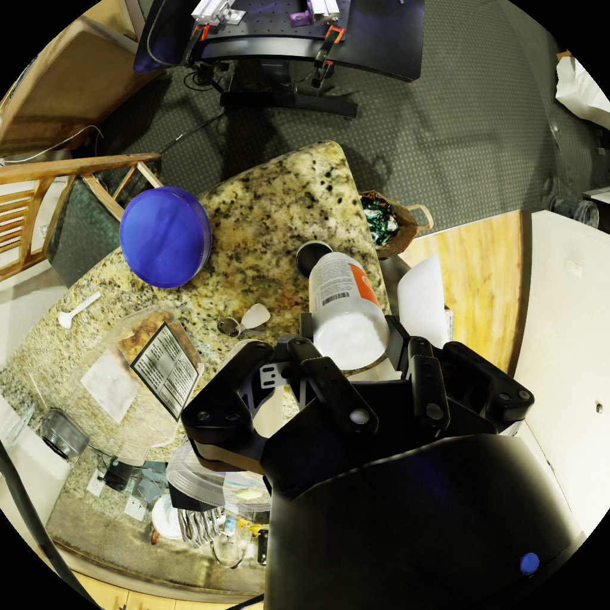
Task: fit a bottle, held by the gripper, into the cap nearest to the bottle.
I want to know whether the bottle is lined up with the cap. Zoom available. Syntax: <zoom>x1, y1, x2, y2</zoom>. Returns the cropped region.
<zoom>240, 210, 400, 370</zoom>
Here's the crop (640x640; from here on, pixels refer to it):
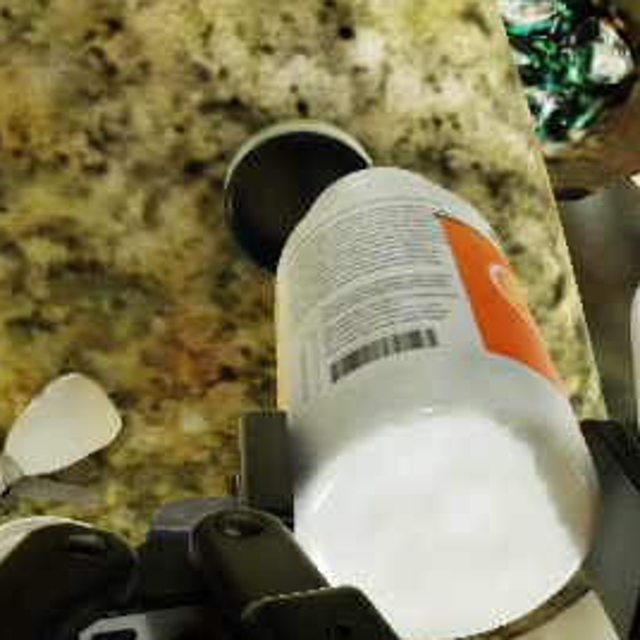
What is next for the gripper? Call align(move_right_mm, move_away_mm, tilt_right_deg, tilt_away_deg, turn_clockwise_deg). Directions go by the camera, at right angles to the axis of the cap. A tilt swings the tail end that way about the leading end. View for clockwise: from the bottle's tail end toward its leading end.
align(-17.5, -5.5, 0, -5, 0)
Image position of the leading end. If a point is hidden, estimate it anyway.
(380, 239)
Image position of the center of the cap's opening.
(302, 208)
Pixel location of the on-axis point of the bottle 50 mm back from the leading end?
(406, 351)
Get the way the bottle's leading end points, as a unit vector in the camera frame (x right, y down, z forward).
[0.00, -0.56, 0.83]
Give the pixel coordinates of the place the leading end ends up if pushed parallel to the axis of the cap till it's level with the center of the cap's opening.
(375, 217)
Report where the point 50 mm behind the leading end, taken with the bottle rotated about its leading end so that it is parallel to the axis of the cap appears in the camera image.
(404, 331)
